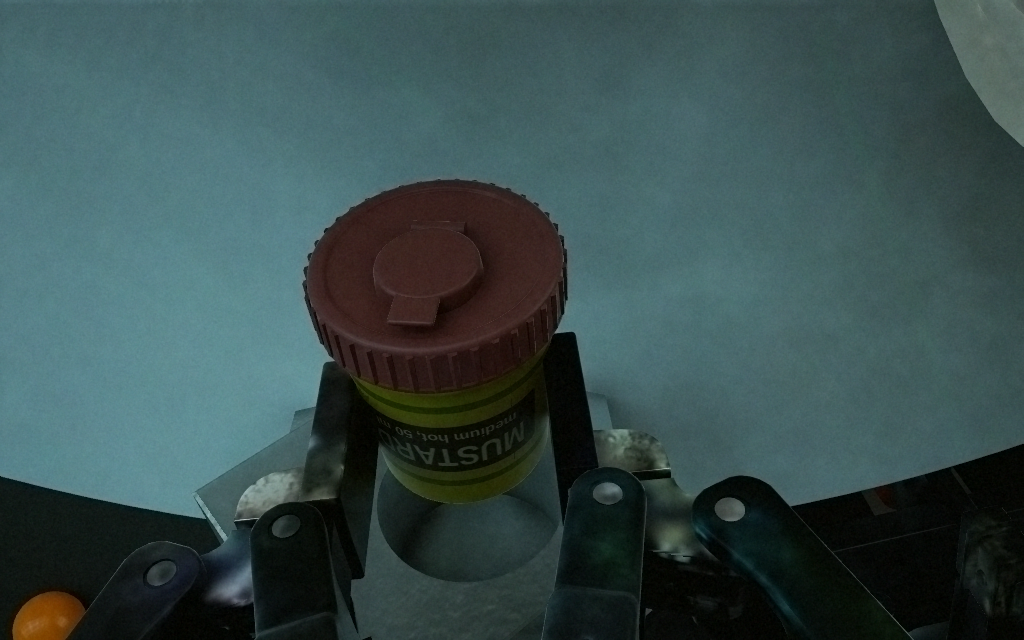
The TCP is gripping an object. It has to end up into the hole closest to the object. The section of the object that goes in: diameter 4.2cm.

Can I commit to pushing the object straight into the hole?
Yes. It's lined up and straight, so slide it straight in.

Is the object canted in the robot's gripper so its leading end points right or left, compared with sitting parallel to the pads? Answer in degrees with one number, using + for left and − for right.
1

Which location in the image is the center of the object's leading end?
(465,434)

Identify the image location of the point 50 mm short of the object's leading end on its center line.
(437,274)

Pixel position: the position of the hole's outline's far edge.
(459,421)

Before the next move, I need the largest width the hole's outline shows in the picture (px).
189 px

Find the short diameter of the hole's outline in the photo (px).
160 px

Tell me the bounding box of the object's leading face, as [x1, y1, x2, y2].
[382, 371, 548, 506]

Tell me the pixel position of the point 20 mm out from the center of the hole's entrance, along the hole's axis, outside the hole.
(462,447)

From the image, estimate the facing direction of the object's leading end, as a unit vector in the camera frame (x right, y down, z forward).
[0.07, 0.69, 0.72]

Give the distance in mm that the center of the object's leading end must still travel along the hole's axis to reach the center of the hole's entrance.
23.6 mm

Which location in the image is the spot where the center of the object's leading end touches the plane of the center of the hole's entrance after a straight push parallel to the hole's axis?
(474,491)
